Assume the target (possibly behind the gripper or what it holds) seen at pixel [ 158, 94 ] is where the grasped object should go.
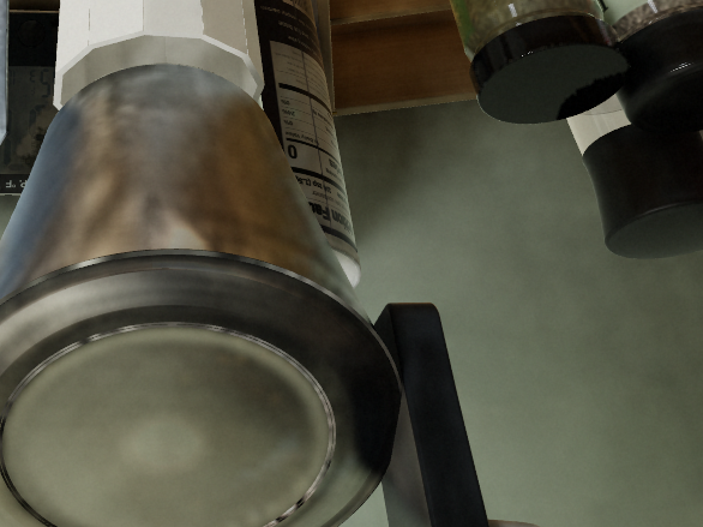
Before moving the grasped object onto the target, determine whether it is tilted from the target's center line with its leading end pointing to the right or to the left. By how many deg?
0°
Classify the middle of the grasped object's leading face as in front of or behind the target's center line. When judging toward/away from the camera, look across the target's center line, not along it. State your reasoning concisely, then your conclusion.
Leading end at [160, 167], target at [158, 94]
Gap along the axis ≈ 11.9 mm
Pushed straight on, it lands at [158, 116]
Its miss has a component of 21.4 px away from the viewer
Scale that way ≈ 2.64 px/mm
Offset = 21.4 / 2.64 = 8.1 mm
So: Behind
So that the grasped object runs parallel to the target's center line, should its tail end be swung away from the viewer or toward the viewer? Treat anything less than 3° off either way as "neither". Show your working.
If it were straight, the grasped object would be seen about 62° from end-on
It's seen about 37° from end-on
Its tail end leans 62 - 37 = 25° toward the viewer, so its leading end points away from the viewer
So: Away
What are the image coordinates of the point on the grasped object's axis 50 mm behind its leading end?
[166, 378]
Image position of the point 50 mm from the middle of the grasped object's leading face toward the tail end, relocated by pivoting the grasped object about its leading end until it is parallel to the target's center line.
[168, 446]
